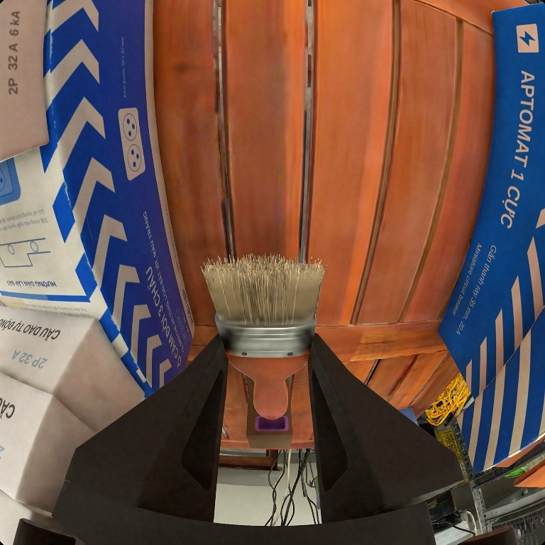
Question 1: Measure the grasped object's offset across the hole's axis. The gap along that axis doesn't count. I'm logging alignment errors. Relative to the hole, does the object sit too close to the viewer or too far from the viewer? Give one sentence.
It sits too far from the viewer.
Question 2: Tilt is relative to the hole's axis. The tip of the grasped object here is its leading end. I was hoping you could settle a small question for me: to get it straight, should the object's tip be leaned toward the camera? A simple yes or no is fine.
Yes
